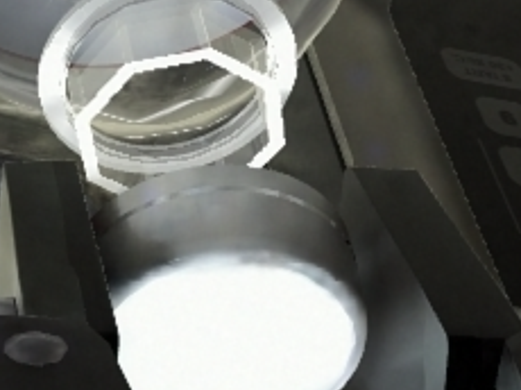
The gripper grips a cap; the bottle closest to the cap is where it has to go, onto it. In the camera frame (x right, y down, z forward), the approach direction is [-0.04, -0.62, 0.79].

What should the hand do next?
Move the cap 2.1 mm to the near side. Then slide it straight on.

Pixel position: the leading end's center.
[206, 267]

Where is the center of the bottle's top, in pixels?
[181, 133]

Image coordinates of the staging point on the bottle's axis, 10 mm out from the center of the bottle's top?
[196, 197]

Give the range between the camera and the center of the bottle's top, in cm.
18.1 cm

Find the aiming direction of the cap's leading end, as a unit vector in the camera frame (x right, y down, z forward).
[-0.01, -0.61, 0.79]

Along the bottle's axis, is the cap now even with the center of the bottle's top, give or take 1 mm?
no

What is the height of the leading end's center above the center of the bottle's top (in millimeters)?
17.8 mm

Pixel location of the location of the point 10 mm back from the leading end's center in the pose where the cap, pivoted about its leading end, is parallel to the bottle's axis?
[224, 343]

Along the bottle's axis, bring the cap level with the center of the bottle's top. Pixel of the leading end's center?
[178, 149]

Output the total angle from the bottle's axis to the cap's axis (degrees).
1.4°
